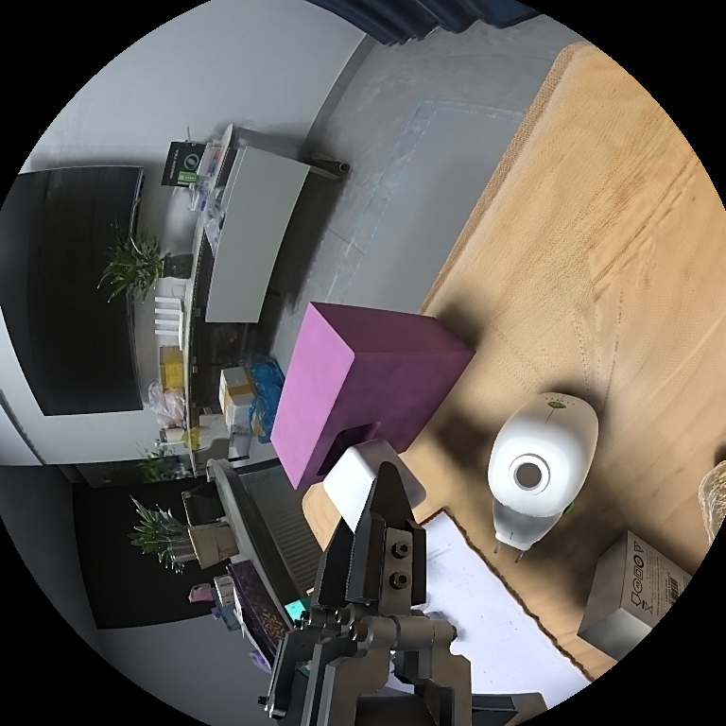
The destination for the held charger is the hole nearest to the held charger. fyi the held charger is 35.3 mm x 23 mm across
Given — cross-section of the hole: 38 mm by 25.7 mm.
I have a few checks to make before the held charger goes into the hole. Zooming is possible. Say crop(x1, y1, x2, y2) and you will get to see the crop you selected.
crop(280, 370, 420, 510)
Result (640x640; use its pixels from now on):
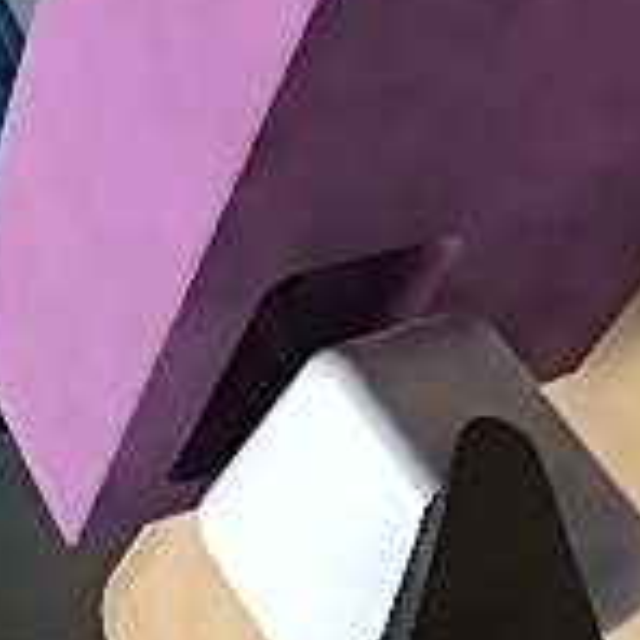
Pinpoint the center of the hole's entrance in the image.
(311, 368)
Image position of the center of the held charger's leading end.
(319, 405)
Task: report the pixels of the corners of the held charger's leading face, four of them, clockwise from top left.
(311, 338), (460, 296), (326, 457), (184, 506)
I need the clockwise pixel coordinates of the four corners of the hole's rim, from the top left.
(270, 278), (472, 229), (342, 433), (162, 490)
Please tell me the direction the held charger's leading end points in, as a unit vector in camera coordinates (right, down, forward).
[-0.56, -0.64, 0.53]
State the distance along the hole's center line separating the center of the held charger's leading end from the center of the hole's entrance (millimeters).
3.5
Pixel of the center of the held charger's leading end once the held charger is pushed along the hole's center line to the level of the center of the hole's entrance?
(303, 380)
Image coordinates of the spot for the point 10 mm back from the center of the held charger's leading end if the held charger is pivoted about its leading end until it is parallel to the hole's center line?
(369, 479)
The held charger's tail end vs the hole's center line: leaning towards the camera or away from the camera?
Away
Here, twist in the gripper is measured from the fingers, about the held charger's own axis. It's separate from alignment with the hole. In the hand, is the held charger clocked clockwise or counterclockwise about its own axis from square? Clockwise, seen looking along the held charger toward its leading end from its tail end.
Clockwise
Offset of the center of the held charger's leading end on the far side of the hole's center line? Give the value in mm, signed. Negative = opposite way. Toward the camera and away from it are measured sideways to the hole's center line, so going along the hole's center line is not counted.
1.8
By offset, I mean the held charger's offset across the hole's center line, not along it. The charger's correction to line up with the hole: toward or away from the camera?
Toward
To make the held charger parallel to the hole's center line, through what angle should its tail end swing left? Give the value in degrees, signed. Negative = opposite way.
1
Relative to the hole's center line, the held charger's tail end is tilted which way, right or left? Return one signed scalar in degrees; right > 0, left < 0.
1
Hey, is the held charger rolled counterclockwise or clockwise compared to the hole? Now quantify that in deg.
6° clockwise
